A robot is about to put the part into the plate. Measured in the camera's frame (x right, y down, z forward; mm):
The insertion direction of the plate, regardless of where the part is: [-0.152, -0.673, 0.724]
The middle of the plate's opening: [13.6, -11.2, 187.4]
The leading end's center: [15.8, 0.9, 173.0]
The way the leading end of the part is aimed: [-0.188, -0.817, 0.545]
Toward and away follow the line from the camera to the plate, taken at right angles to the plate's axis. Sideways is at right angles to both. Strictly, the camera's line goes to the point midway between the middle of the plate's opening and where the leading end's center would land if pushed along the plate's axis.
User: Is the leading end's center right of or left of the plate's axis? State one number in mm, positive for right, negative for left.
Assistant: 0
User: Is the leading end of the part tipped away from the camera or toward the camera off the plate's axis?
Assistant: Toward
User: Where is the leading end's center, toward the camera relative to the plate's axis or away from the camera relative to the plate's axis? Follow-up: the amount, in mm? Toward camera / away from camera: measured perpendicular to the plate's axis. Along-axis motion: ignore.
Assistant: Toward, 1 mm
